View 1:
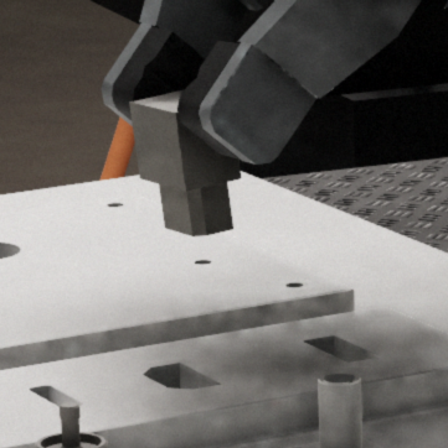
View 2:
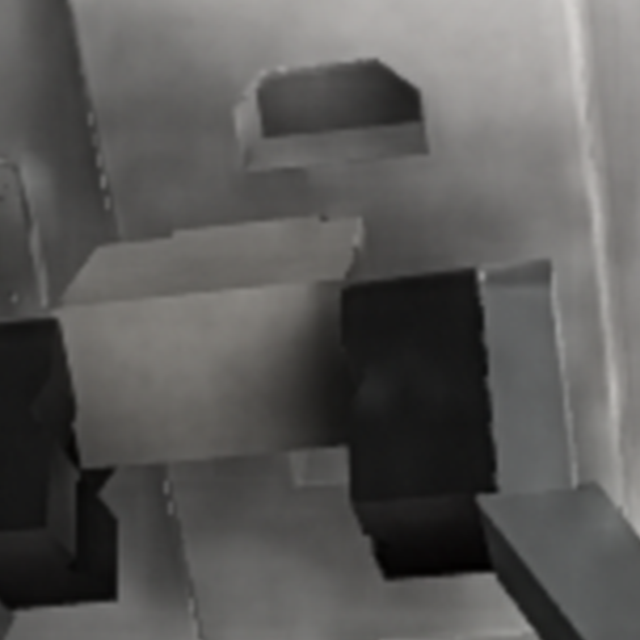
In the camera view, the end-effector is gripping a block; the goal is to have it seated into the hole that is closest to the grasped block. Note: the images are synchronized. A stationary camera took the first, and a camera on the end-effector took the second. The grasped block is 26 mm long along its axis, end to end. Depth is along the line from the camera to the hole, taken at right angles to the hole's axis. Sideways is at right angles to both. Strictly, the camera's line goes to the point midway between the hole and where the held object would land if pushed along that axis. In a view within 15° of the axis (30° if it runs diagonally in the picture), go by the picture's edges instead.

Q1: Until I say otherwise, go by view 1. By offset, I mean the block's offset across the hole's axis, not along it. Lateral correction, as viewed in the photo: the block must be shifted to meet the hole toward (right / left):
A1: Left
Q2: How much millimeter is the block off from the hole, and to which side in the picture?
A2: 4.7 mm to the right
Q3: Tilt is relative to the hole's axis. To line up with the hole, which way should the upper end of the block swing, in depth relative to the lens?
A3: Toward the lens
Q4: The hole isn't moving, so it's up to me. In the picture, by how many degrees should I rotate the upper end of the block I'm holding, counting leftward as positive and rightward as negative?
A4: -6°
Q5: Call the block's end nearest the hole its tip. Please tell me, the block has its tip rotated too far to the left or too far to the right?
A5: Too far to the right.
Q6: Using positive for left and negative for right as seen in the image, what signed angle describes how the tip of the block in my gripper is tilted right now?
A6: -6°
